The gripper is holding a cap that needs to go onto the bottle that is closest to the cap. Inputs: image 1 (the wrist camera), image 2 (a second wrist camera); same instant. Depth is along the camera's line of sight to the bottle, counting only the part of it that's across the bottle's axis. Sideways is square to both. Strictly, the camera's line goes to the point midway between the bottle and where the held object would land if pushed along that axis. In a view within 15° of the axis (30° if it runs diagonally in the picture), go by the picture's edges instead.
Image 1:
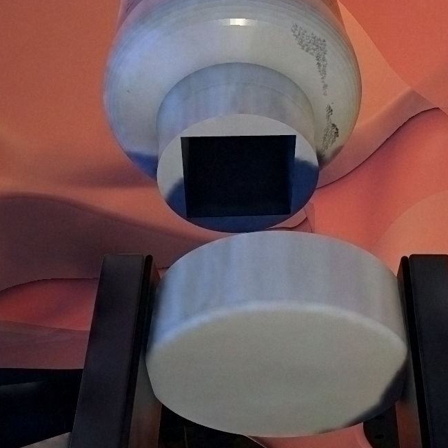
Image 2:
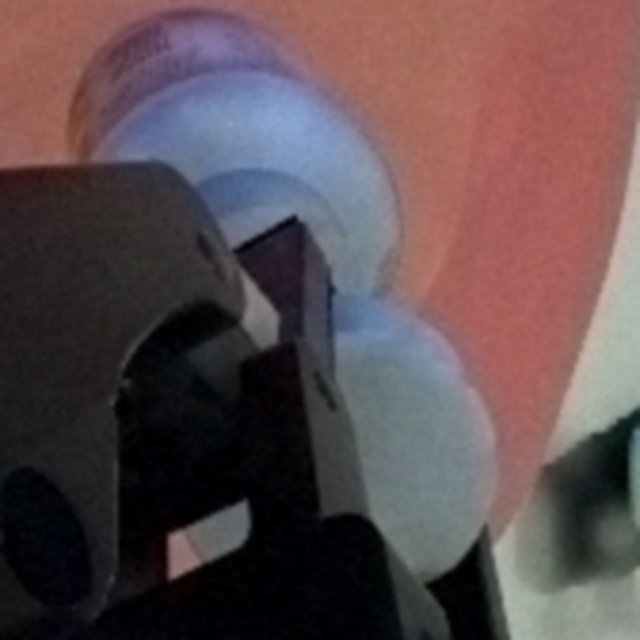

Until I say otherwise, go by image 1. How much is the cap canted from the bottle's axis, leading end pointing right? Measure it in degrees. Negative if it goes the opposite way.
4.9

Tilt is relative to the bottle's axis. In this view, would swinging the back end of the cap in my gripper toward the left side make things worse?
Yes

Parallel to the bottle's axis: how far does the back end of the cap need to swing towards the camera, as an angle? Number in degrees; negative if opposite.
2.4

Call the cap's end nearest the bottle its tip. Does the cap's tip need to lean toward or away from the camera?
It needs to lean away from the camera.
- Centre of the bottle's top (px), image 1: (238, 178)
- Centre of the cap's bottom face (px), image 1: (280, 310)
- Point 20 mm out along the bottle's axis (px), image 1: (242, 258)
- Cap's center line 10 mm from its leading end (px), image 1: (279, 367)
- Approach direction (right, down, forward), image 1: [-0.10, -0.67, 0.73]
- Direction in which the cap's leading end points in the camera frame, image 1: [-0.01, -0.71, 0.71]
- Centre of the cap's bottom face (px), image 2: (326, 437)
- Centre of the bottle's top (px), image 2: (264, 305)
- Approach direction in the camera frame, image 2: [-0.17, -0.44, 0.88]
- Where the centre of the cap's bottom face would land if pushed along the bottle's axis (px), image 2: (282, 333)
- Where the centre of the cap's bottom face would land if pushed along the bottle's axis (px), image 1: (268, 177)

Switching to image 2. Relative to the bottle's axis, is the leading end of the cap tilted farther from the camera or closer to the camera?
Farther

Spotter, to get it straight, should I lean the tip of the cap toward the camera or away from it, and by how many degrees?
Toward the camera, 4.4°

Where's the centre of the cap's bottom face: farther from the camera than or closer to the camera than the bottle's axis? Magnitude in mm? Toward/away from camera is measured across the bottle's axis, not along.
Farther, 6 mm
